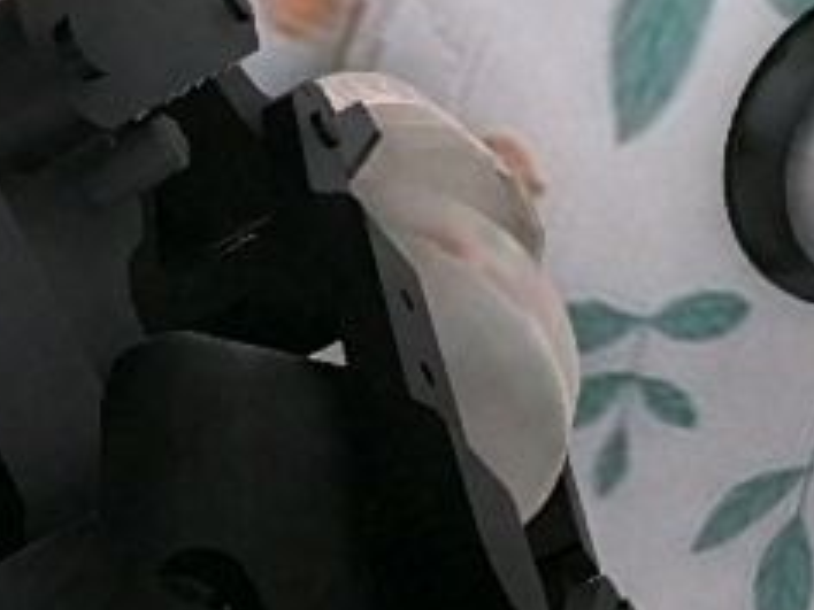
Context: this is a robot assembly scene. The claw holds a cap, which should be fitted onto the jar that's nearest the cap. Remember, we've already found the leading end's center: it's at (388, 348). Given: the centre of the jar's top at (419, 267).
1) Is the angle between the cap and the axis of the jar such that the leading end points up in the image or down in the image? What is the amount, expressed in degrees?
6° up

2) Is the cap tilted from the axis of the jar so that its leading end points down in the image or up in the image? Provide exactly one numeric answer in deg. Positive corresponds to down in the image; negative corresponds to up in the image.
-6

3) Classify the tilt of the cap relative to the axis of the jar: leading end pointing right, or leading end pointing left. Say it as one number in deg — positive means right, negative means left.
32

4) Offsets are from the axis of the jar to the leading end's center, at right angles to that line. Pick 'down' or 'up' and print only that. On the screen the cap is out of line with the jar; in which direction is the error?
up

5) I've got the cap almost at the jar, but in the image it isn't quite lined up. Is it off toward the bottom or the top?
top

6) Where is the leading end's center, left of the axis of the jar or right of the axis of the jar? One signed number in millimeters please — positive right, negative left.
-15.6

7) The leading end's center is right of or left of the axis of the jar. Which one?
left

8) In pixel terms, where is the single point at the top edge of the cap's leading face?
(385, 178)

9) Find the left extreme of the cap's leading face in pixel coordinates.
(215, 310)

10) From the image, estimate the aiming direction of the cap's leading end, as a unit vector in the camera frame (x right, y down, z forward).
[0.30, -0.32, 0.90]

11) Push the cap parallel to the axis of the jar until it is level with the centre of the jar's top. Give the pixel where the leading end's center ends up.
(334, 261)
